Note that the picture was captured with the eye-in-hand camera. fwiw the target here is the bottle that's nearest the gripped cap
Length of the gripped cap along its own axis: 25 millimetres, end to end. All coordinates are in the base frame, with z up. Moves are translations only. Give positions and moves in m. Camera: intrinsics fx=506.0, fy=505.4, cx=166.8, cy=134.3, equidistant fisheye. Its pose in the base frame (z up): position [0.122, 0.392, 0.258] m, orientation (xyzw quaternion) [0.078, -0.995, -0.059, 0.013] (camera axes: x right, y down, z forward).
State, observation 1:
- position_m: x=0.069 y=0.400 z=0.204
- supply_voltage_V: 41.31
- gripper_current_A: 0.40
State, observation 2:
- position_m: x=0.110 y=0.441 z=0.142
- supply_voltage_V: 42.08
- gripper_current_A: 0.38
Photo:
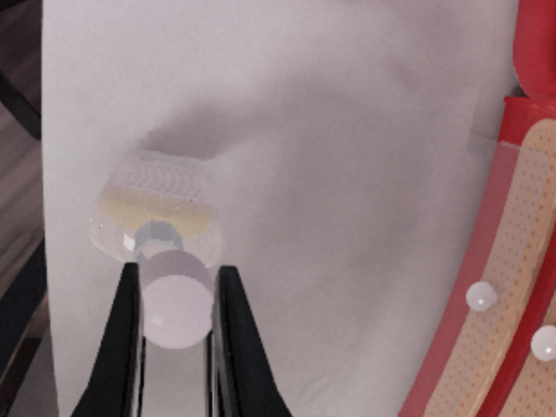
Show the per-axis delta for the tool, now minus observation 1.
x=0.041 y=0.041 z=-0.062
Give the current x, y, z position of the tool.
x=0.110 y=0.441 z=0.142
